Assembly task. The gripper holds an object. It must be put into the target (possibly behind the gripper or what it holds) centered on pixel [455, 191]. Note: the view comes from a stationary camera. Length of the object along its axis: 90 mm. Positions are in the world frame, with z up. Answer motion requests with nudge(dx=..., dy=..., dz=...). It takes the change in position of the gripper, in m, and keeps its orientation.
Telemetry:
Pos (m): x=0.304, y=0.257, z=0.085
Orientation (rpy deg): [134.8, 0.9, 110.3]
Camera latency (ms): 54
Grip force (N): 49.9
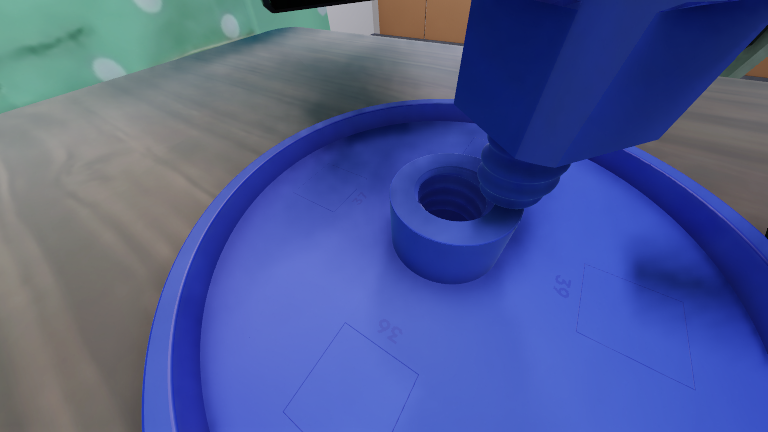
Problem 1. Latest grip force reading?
49.9 N
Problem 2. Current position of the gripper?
x=0.304, y=0.257, z=0.085
